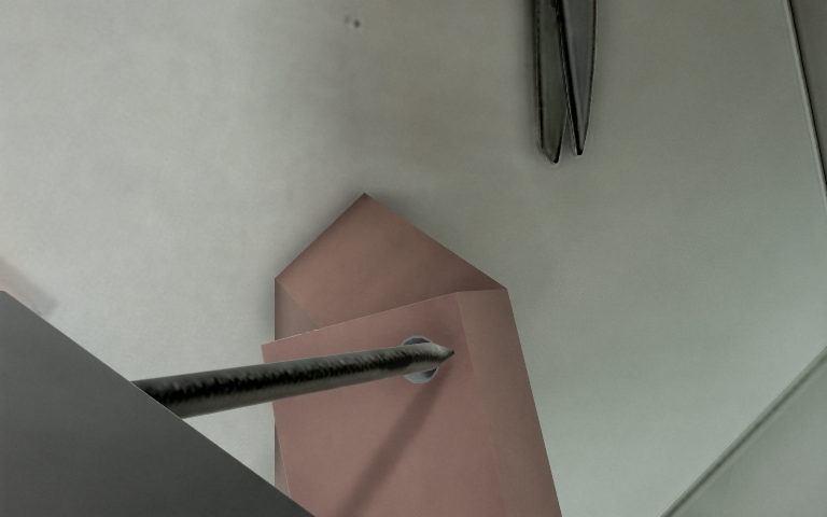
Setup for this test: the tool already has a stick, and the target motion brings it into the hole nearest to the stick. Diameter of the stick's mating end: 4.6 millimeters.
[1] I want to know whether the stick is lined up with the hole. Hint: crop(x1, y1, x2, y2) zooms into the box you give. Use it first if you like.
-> crop(350, 240, 580, 470)
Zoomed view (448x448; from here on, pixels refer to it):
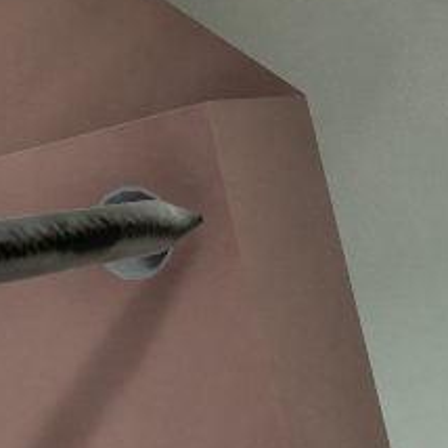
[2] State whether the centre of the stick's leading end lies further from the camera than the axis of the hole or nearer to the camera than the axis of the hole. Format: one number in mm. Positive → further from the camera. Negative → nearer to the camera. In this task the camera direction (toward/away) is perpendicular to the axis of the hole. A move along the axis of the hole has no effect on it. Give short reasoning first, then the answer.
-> Leading end at (198, 219), hole at (132, 232)
Gap along the axis ≈ 2.0 mm
Pushed straight in, it lands at (208, 217)
Its miss has a component of 77.4 px nearer to the camera
Scale that way ≈ 9.59 px/mm
Offset = 77.4 / 9.59 = 8.1 mm
Answer: -8.1
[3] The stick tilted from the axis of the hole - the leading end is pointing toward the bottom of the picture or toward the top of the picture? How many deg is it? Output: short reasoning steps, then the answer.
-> Leading end at (198, 219)
30 mm back along its center line: (18, 249)
If it were straight, that would be at (19, 258)
The difference has a component of 9.3 px toward the top of the picture
At about 13.94 px/mm, that's 9.3 / 13.94 = 0.7 mm
Its tail end leans asin(0.7 / 30) = 1° that way, so its leading end points toward the bottom of the picture
Answer: Down, 1°
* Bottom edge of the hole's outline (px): (141, 275)
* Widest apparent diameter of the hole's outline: 87 px
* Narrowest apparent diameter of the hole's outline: 74 px
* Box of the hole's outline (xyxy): [95, 190, 170, 275]
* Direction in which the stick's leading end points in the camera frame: [0.48, 0.03, 0.88]
